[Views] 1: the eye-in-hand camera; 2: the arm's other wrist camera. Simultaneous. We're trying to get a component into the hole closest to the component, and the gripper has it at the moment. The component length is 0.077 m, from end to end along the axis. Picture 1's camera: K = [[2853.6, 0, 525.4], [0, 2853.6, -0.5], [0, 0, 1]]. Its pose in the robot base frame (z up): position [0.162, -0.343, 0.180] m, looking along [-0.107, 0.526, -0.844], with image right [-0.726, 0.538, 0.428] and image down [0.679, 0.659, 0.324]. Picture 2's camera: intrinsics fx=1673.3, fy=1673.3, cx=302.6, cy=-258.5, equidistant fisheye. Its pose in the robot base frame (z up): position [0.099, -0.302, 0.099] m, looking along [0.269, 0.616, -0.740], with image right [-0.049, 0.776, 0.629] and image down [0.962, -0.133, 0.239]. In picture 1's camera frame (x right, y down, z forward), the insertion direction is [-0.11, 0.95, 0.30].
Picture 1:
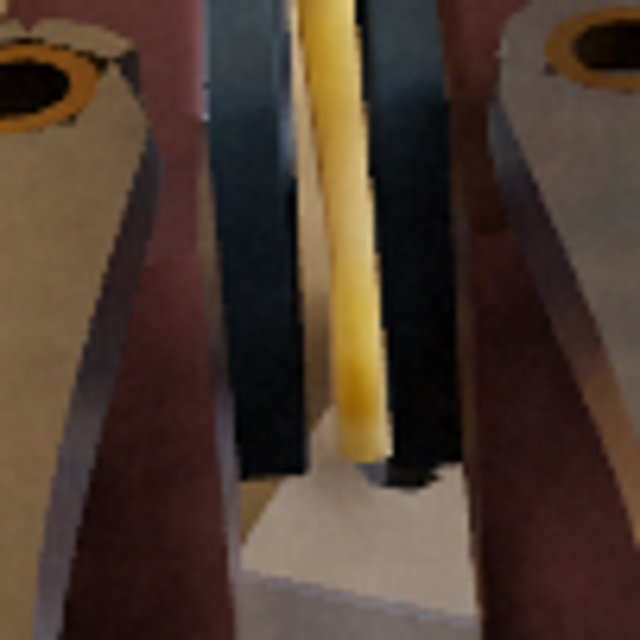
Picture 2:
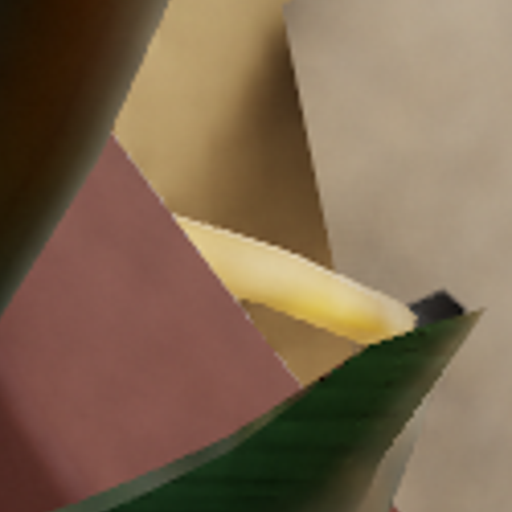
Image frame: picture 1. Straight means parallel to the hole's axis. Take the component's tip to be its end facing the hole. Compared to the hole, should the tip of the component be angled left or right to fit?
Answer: Left.
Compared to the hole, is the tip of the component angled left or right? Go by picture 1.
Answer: Right.
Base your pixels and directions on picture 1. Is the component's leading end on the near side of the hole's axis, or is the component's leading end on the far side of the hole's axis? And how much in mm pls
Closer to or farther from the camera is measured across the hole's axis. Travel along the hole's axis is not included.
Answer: 1.4 mm to the far side
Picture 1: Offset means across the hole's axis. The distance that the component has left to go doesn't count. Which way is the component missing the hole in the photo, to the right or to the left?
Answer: It's missing it to the left.
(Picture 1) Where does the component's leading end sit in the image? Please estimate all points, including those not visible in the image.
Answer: (363, 453)
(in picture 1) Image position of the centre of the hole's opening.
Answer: (399, 471)
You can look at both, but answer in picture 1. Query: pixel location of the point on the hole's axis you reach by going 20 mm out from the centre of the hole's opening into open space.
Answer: (432, 185)
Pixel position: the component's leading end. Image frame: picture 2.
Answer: (395, 328)
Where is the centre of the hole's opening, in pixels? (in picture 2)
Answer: (432, 326)
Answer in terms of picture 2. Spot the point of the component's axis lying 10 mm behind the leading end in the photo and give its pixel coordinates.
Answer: (307, 293)
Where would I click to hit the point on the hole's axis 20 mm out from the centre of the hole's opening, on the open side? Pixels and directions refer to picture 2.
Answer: (281, 225)
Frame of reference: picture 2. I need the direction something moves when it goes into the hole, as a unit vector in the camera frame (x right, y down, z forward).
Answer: [0.53, 0.57, 0.63]
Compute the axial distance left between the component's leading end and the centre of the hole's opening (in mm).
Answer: 0.4
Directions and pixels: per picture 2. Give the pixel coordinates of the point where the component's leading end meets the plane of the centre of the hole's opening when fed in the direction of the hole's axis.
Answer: (397, 329)
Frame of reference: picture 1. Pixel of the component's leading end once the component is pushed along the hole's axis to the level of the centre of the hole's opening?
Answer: (362, 457)
